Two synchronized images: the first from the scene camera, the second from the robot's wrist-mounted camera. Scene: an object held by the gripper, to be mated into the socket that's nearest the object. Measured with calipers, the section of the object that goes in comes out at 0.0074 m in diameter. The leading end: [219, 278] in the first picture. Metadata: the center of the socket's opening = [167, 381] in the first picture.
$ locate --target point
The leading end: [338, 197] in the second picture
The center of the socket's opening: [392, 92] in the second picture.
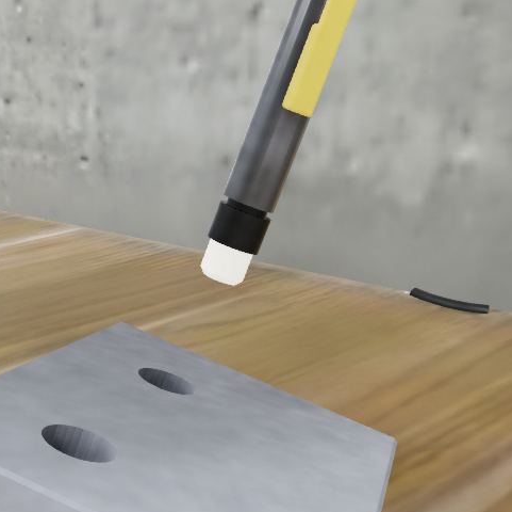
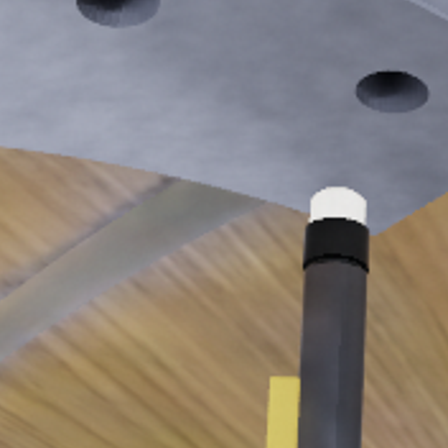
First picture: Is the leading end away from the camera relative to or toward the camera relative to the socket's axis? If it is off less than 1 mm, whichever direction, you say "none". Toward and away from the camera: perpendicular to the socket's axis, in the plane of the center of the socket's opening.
Toward
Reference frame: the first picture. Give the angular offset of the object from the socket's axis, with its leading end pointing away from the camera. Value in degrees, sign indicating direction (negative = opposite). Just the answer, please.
-1
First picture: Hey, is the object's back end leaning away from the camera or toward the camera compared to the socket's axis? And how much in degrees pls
Away, 1°
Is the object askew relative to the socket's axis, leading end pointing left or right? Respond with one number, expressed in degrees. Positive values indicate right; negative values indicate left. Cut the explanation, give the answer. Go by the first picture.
-1
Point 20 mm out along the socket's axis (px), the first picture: [213, 255]
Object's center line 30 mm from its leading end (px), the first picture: [300, 66]
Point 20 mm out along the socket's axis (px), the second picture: [390, 213]
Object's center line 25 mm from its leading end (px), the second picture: [330, 388]
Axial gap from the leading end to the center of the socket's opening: 18.2 mm
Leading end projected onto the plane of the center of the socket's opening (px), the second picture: [343, 89]
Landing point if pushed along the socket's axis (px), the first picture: [175, 396]
